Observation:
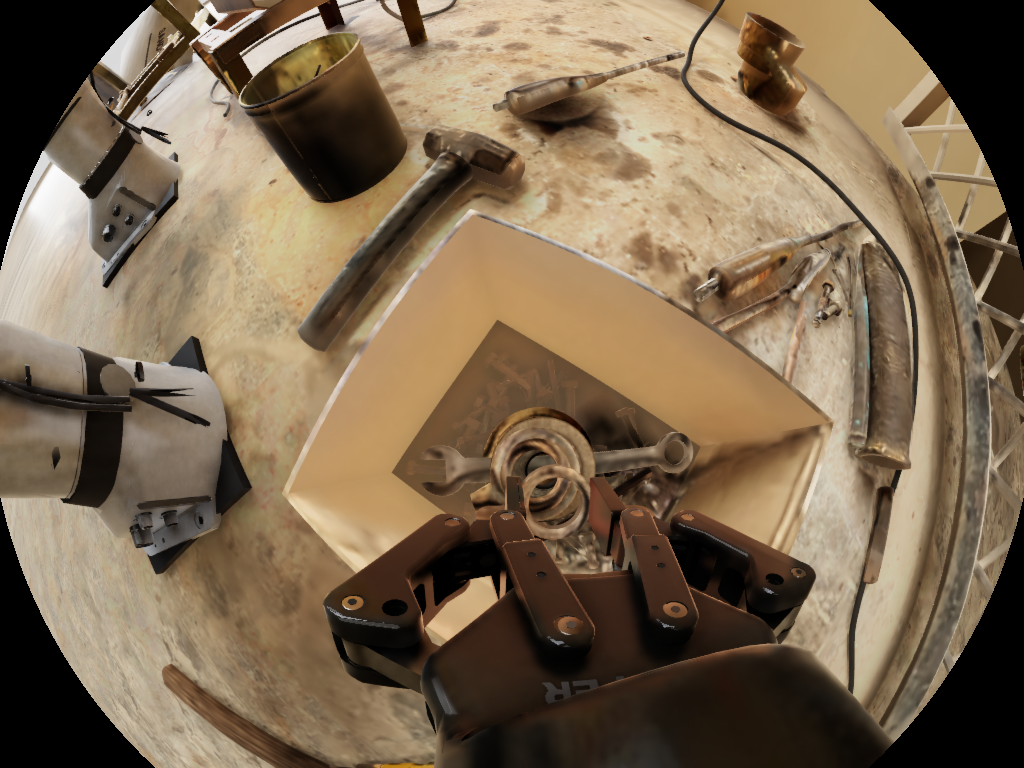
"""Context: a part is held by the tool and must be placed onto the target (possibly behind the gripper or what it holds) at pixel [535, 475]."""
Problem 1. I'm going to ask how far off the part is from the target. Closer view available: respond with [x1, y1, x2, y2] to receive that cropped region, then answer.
[450, 430, 630, 610]
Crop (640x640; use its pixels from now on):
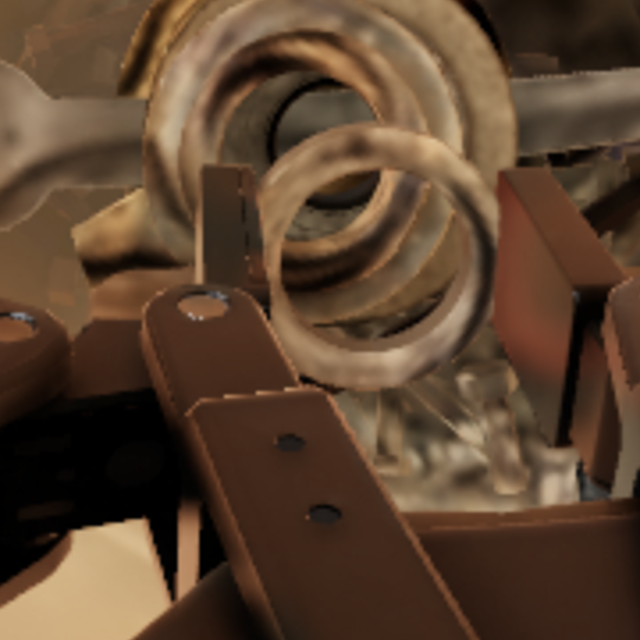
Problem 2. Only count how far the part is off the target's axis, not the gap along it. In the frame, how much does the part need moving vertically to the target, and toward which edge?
12 mm, toward the top edge
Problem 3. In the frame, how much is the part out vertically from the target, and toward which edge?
12 mm, toward the bottom edge
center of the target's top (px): x=302, y=162
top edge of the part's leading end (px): x=372, y=121
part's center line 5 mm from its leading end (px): x=375, y=262
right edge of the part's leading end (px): x=499, y=246
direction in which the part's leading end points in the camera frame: [-0.04, 0.06, 1.00]
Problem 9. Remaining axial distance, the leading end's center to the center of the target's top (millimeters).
Hard to tell when looking along the axis: probably 0 to 8 mm. A look from the side would help.
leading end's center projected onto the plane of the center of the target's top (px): x=367, y=249
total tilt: 8°
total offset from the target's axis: 15 mm
